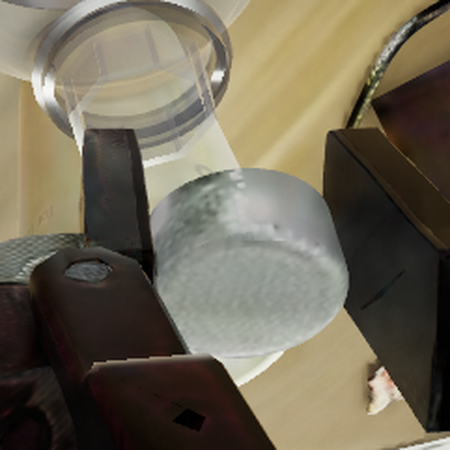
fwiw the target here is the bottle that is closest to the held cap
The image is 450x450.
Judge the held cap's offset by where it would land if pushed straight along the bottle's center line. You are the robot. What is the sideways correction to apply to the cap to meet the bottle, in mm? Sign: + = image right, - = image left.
-8 mm

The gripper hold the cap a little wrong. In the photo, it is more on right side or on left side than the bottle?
Right side

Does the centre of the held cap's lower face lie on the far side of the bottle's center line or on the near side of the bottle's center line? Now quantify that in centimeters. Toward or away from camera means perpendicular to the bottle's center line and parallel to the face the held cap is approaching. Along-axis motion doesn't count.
Far side, 1.1 cm

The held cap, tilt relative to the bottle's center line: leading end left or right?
Right

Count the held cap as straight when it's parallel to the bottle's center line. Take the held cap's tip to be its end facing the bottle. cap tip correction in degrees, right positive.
-4
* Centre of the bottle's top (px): (144, 118)
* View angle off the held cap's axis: 52°
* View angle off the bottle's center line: 47°
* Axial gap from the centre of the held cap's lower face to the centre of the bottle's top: 1.5 cm
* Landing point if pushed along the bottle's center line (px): (211, 152)
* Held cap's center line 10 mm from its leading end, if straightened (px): (256, 296)
